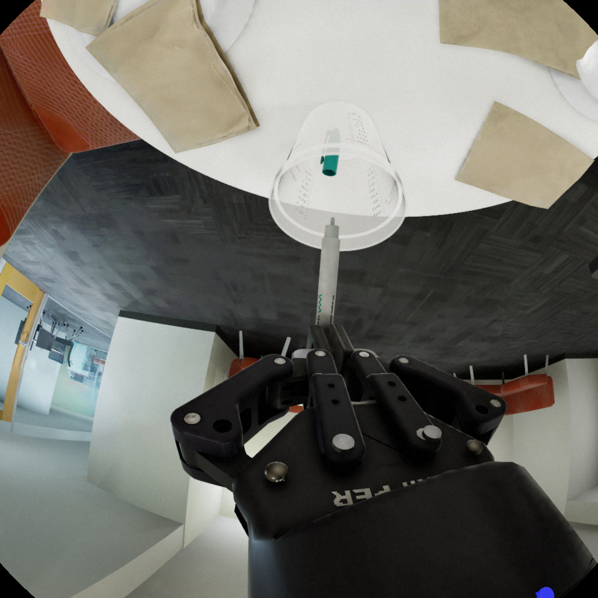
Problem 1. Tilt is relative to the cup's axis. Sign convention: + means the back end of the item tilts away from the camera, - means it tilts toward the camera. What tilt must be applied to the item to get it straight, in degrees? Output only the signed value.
-25
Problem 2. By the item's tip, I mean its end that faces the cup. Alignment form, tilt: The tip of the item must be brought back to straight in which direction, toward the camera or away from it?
The tip must be brought back 25° away from the camera.
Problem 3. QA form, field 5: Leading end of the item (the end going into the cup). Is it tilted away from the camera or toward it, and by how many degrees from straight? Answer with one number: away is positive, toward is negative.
-25°
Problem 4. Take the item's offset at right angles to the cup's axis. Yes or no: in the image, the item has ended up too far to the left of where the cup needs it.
Yes
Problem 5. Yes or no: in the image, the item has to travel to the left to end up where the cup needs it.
No
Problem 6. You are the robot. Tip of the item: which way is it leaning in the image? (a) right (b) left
a
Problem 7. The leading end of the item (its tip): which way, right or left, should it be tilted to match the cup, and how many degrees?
Left, 2°
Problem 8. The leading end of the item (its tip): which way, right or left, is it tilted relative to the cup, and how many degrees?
Right, 2°
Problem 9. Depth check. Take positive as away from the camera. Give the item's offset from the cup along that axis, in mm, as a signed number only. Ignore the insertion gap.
-3
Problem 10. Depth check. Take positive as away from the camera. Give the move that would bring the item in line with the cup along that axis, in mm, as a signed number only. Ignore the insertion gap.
+3
